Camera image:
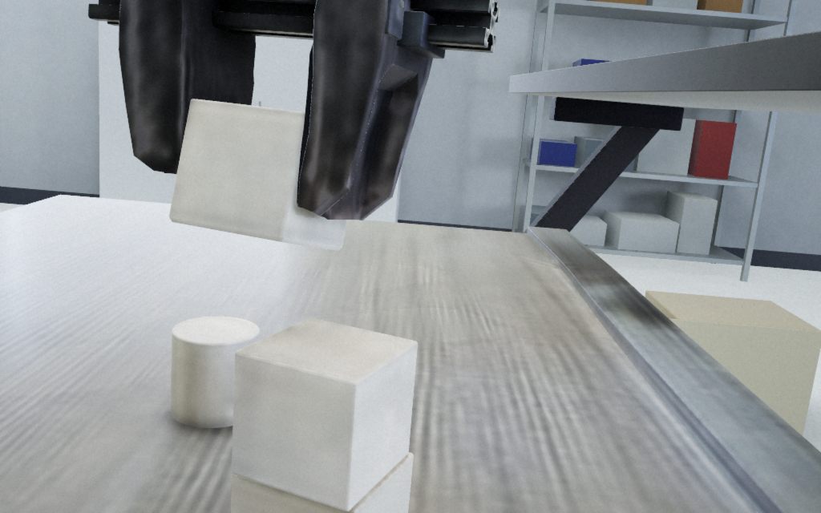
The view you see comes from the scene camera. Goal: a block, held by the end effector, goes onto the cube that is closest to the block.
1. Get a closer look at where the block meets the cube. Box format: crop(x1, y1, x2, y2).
crop(50, 10, 540, 500)
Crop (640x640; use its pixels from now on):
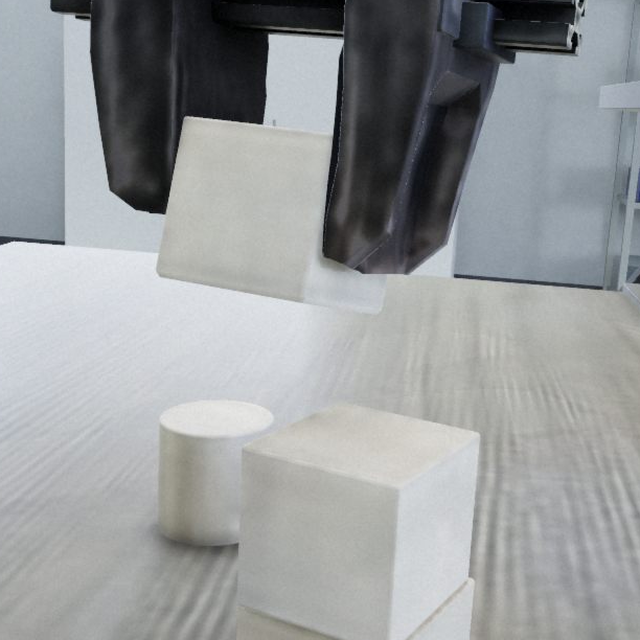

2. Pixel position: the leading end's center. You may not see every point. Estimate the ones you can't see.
[273, 296]

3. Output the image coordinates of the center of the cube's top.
[366, 437]

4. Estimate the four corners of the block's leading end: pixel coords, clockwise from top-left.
[151, 275], [249, 291], [383, 315], [304, 303]

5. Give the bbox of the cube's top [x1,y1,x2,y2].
[238, 400, 483, 485]

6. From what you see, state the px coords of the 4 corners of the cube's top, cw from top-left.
[238, 444], [339, 400], [483, 431], [401, 485]

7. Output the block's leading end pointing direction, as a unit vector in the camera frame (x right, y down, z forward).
[-0.18, 0.98, 0.00]

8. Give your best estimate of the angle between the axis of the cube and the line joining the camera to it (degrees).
71

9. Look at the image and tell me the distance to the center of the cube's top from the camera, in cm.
16.6 cm

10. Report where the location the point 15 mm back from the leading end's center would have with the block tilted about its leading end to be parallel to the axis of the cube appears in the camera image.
[277, 212]

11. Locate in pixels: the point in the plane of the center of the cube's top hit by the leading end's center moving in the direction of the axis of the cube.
[269, 404]

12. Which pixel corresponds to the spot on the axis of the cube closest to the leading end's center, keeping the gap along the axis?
[373, 322]

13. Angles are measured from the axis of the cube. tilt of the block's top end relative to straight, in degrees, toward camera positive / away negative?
-11°

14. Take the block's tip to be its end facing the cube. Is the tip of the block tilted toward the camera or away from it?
toward

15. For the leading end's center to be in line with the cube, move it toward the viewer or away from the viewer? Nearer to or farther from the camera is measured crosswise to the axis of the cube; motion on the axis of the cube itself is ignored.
toward

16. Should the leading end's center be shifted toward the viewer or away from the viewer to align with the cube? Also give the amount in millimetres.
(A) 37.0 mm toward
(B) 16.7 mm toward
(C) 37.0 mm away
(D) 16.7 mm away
B

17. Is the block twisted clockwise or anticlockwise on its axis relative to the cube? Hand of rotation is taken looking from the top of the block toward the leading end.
anticlockwise

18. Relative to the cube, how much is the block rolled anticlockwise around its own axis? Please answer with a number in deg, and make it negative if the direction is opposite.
3

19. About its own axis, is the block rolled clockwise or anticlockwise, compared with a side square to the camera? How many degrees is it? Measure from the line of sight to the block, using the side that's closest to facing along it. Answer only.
31° clockwise
